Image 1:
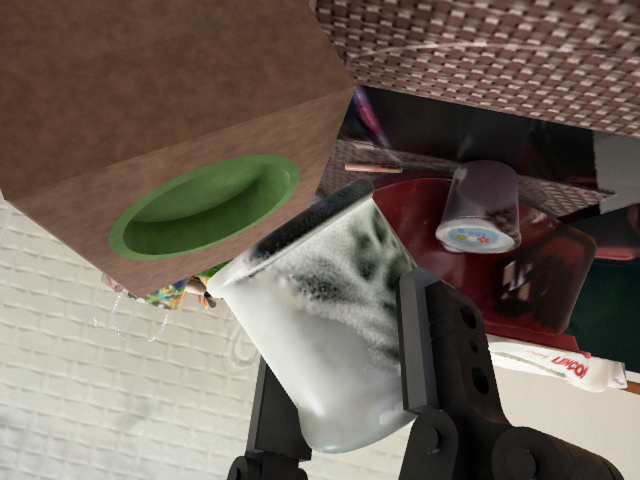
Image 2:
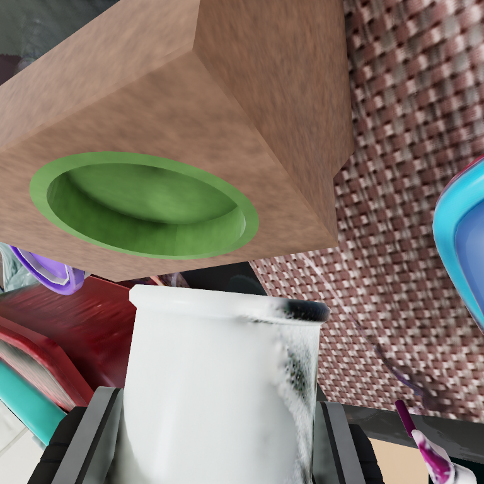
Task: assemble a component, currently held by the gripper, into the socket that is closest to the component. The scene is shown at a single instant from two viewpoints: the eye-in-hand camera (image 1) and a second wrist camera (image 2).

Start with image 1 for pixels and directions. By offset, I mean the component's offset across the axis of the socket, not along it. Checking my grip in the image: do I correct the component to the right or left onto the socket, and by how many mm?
Left, 21.4 mm
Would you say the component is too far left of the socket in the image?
No
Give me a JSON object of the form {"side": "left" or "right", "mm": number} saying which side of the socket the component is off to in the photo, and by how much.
{"side": "right", "mm": 21.4}
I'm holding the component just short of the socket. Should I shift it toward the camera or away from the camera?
I should shift it away from the camera.
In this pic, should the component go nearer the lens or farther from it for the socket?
Farther
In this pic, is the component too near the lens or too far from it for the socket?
Too near
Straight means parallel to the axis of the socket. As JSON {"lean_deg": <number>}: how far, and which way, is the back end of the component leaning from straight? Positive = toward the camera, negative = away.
{"lean_deg": -11}
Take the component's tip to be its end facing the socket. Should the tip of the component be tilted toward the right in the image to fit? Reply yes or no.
yes
